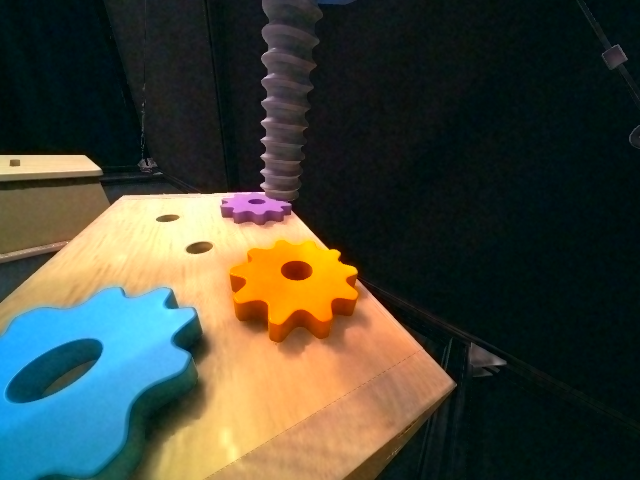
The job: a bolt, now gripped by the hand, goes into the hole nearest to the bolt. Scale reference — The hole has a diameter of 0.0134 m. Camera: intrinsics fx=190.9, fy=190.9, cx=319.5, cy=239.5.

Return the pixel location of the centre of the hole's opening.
(297, 269)
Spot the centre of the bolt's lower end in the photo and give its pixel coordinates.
(282, 195)
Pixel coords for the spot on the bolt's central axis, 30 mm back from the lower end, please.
(291, 72)
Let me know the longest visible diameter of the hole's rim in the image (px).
32 px
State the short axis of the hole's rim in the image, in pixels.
20 px
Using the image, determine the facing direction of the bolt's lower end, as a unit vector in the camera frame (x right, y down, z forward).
[-0.17, 0.83, 0.53]
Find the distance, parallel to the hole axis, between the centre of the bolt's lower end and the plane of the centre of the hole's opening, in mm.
33.3 mm
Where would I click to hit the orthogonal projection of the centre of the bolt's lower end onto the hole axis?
(301, 192)
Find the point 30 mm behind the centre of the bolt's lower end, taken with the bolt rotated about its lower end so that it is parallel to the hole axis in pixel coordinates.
(283, 72)
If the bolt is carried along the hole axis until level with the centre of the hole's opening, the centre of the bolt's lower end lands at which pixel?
(281, 277)
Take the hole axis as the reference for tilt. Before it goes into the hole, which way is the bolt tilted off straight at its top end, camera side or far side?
Camera side
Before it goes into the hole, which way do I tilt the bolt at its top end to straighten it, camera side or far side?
Far side
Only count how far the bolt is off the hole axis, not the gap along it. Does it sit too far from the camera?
No.
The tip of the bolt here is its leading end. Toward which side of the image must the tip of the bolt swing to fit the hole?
Right
